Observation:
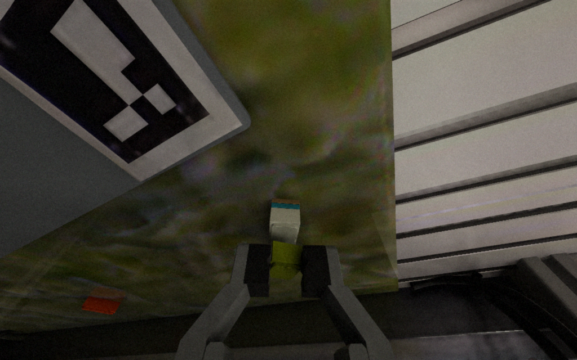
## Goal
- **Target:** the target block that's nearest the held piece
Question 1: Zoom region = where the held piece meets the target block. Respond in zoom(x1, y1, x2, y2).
zoom(250, 210, 350, 310)
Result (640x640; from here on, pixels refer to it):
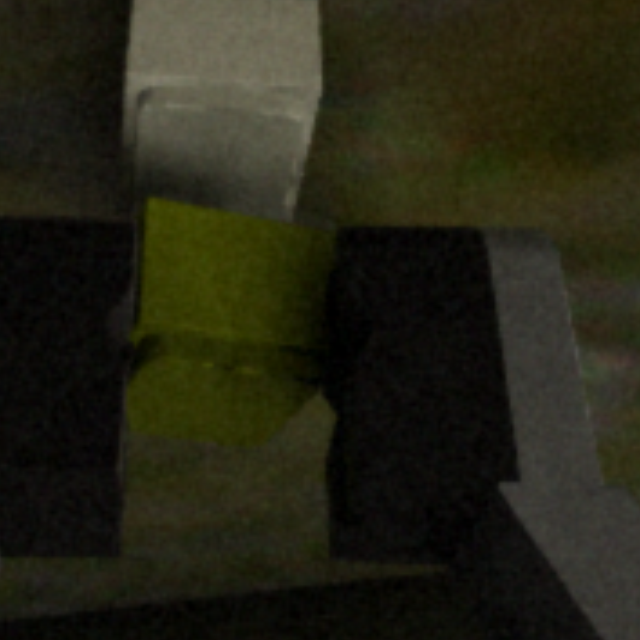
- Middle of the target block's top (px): (211, 185)
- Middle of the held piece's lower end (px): (211, 259)
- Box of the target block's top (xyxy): [125, 103, 308, 256]
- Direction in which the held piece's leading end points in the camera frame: [0.00, -0.69, 0.73]
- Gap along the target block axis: 7.0 mm
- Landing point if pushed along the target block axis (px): (213, 183)
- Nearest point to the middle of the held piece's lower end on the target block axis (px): (208, 261)
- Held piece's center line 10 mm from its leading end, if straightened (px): (206, 383)
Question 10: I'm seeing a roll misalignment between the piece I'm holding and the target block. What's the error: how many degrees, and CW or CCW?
15° CW
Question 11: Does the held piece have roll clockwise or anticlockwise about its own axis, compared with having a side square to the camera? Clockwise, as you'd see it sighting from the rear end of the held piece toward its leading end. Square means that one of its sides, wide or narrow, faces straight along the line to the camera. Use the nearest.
Clockwise
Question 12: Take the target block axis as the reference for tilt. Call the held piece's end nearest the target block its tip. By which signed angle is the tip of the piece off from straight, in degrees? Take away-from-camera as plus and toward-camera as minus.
-2°
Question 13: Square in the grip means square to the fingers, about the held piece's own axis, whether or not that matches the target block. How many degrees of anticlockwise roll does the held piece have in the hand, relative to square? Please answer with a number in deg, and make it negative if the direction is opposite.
-17
